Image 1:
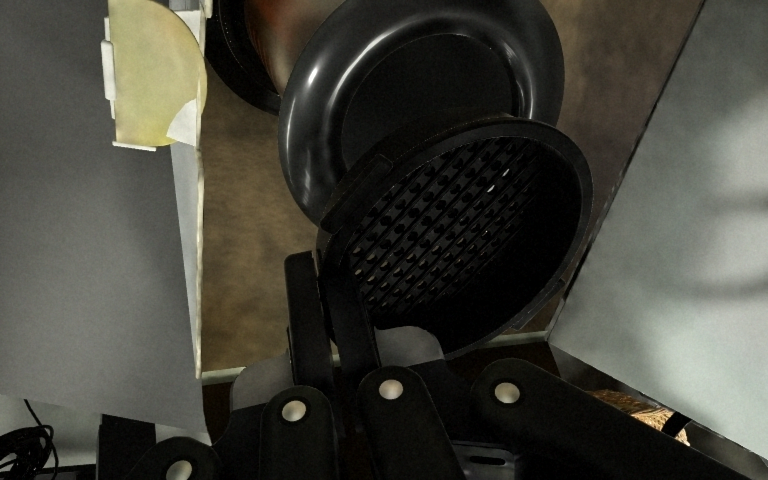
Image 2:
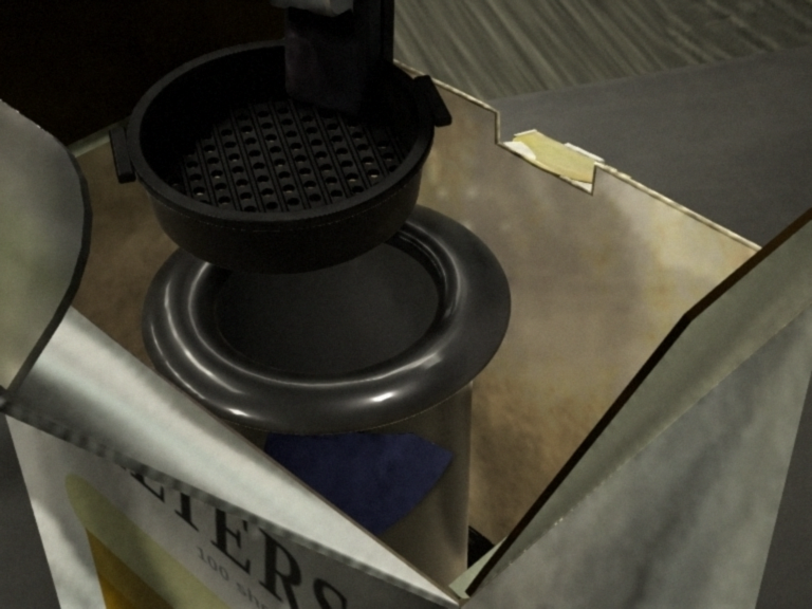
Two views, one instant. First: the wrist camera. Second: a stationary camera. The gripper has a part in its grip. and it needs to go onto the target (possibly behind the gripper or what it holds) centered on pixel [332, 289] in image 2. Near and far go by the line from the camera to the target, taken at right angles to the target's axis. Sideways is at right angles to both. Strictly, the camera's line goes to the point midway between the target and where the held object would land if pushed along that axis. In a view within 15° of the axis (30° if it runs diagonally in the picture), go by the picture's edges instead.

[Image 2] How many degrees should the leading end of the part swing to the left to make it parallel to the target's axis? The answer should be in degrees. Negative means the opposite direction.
0.7
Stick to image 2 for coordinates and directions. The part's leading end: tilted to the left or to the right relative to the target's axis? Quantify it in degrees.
Right, 0.7 degrees
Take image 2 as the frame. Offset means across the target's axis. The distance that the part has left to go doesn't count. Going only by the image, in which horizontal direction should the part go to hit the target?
Rightward
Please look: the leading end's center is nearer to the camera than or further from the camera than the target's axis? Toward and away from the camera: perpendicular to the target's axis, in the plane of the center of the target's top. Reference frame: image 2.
Further
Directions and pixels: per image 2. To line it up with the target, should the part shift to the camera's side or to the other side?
the camera's side
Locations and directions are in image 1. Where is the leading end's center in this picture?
[433, 223]
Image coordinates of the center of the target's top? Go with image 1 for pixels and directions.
[434, 129]
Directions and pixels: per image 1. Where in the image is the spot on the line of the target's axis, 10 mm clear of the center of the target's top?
[450, 145]
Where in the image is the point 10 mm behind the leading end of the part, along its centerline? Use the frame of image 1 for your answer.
[450, 245]
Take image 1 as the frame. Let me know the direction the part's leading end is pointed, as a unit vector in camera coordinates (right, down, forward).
[-0.35, -0.57, 0.74]
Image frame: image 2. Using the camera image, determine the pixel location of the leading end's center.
[285, 184]
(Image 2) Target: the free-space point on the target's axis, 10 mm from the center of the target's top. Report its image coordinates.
[330, 254]
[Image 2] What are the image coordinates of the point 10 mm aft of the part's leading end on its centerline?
[281, 147]
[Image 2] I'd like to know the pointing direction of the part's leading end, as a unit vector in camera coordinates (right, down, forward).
[0.03, 0.76, 0.65]
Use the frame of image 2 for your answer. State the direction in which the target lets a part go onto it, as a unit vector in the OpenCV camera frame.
[0.02, 0.76, 0.65]
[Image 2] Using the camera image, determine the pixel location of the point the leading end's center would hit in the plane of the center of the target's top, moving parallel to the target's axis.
[290, 248]
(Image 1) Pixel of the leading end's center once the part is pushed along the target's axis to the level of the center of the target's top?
[407, 187]
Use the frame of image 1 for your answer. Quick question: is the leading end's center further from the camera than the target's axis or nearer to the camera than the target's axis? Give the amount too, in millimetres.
Further, 9.0 mm
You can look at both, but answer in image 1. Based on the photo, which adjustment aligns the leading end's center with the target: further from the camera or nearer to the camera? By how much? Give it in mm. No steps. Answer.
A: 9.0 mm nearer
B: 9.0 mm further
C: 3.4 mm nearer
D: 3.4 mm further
A
